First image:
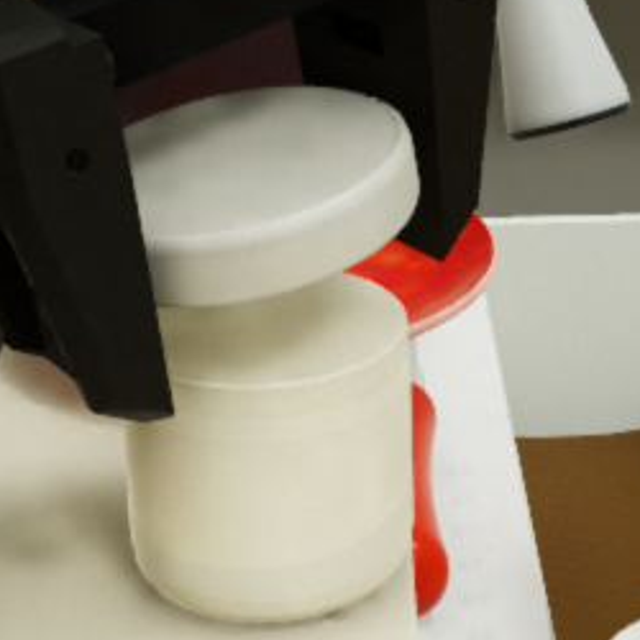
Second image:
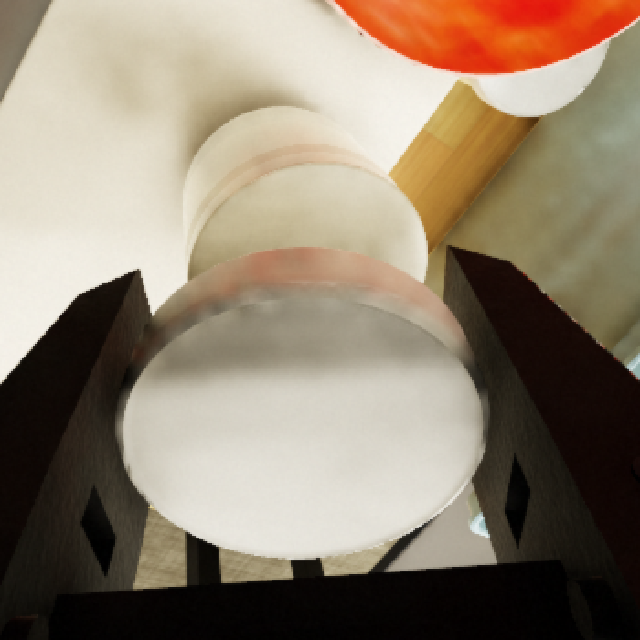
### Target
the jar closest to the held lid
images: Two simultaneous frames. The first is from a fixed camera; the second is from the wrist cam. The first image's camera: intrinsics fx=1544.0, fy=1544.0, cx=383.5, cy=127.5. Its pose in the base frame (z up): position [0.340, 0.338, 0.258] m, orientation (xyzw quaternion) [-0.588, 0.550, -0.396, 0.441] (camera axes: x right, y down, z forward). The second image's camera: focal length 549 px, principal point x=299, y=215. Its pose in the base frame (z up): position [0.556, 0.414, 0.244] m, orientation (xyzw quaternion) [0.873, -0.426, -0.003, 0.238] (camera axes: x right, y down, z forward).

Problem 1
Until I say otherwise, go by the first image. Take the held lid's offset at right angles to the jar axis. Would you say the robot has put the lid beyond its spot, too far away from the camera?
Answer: No

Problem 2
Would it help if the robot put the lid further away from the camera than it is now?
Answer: Yes

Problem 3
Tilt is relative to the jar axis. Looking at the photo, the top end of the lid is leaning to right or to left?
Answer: left

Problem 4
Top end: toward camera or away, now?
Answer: toward

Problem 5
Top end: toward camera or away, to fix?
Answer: away
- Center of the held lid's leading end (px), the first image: x=246, y=216
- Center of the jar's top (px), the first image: x=263, y=319
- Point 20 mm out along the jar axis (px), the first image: x=257, y=180
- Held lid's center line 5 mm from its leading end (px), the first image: x=238, y=181
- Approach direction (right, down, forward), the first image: [0.02, 0.95, 0.30]
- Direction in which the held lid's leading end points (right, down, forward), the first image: [0.16, 0.90, 0.40]
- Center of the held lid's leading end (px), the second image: x=302, y=392
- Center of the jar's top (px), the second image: x=312, y=278
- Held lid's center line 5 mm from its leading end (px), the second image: x=303, y=421
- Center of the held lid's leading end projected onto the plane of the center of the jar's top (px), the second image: x=279, y=314
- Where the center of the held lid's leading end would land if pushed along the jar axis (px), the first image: x=252, y=345

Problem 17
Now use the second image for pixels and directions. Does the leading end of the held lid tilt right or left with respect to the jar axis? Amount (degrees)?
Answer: Right, 10°
